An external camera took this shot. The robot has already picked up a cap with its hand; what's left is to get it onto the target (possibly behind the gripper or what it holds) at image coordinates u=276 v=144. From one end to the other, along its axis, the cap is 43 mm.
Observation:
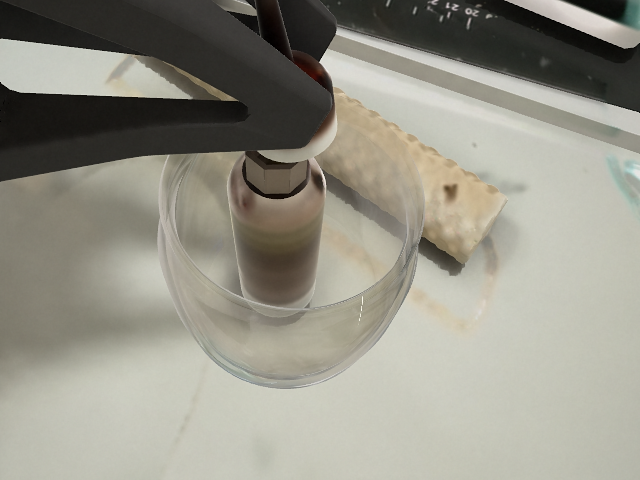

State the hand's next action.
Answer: Swing the cap's tail end 10° right and 4° closer to the camera, pivoting on its bottom. Shift the cap 4.0 mm left. Then guide it straight on.
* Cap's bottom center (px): (294, 131)
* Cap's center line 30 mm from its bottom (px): (271, 25)
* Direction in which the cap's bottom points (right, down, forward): [0.11, 0.54, 0.84]
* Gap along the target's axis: 5.0 mm
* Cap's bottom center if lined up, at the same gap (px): (276, 130)
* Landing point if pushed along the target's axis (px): (293, 145)
